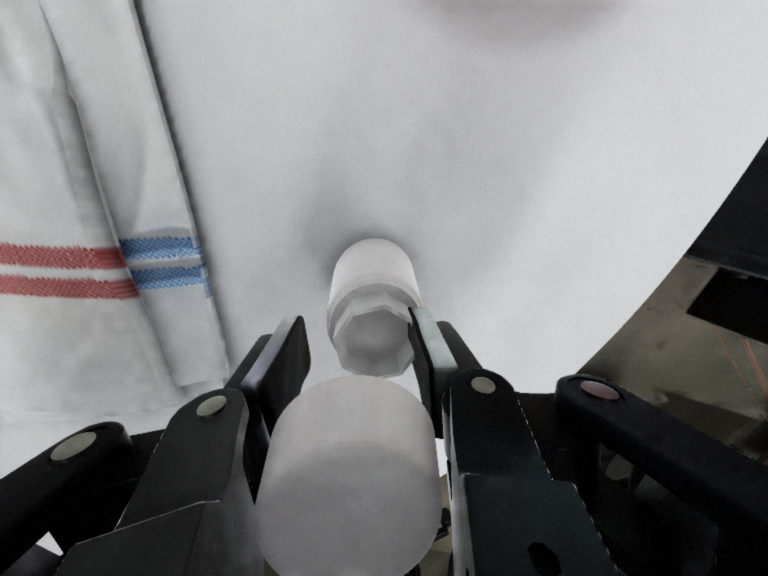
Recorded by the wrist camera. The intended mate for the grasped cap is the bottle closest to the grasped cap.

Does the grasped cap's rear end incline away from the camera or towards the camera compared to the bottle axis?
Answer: Towards

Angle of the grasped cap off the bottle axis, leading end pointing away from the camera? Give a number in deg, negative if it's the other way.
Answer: 5.0

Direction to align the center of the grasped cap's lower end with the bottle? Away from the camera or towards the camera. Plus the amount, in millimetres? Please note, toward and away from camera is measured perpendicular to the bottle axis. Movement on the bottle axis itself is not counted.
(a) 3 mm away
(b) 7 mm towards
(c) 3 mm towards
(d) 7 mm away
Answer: c

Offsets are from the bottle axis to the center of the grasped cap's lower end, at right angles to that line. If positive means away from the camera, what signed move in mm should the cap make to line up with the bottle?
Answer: -3 mm

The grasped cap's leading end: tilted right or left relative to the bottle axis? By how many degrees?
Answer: Left, 0.3 deg

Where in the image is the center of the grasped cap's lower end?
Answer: [354, 450]

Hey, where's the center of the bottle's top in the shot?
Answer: [377, 345]

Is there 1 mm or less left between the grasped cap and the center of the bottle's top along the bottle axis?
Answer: No

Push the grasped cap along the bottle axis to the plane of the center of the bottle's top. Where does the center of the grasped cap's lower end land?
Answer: [358, 353]

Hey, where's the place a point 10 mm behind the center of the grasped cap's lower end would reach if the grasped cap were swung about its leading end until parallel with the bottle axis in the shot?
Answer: [351, 505]
